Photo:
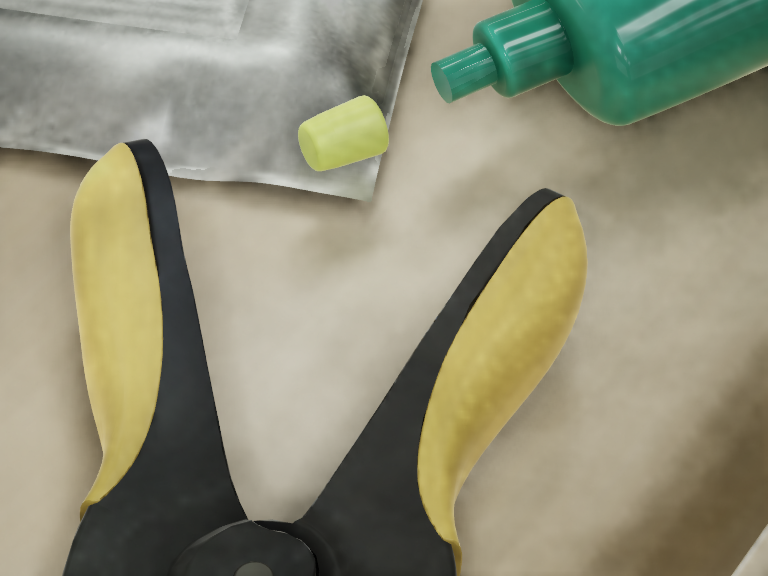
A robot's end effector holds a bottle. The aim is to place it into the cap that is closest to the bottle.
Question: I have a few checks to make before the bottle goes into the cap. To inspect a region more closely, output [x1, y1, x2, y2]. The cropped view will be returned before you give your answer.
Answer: [320, 30, 600, 310]
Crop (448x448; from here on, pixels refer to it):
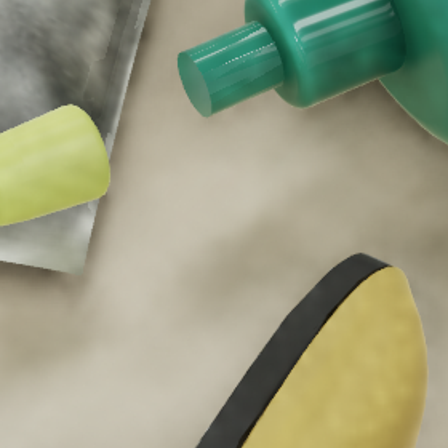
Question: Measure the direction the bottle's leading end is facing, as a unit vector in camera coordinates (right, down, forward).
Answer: [-0.88, 0.40, -0.24]
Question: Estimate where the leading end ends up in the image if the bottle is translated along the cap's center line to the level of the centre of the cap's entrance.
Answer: (88, 122)
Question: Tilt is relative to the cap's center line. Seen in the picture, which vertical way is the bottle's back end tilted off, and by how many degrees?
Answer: Up, 3°
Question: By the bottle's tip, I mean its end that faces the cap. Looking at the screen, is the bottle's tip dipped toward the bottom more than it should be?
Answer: Yes
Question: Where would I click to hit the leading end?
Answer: (194, 84)
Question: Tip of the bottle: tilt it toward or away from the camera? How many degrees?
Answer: Toward, 5°
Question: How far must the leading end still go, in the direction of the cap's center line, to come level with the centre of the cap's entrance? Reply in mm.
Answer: 14.6 mm
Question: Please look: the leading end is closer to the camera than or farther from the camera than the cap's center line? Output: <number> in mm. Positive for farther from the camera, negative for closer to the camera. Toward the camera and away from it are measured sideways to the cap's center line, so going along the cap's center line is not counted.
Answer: -2.8
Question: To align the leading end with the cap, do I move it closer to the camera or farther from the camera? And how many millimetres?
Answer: 2.8 mm farther
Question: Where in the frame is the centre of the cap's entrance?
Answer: (89, 149)
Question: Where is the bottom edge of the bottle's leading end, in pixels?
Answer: (208, 117)
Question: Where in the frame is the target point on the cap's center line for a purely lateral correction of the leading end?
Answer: (193, 111)
